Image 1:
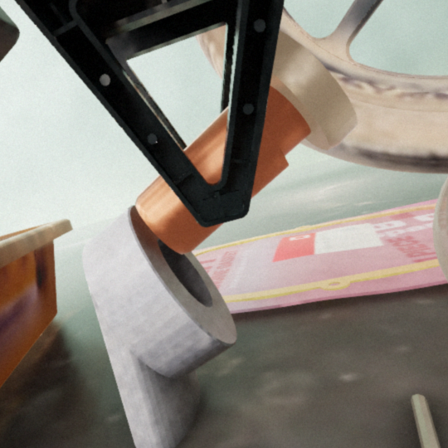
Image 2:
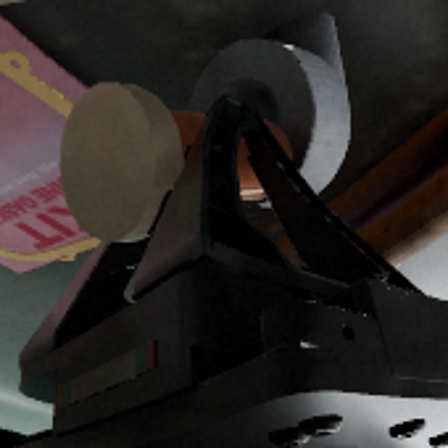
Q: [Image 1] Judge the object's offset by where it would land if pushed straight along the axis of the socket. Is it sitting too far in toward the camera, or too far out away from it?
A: Too far in toward the camera

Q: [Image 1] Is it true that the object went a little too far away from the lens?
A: No

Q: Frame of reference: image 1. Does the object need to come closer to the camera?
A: No.

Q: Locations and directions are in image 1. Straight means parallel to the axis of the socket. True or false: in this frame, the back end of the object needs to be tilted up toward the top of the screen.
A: False

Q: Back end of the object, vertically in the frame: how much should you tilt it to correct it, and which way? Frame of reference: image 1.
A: 4°, down

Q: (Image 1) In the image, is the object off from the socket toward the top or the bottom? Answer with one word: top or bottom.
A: top

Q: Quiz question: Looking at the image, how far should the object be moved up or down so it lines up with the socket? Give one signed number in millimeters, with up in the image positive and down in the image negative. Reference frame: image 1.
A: -17.0 mm
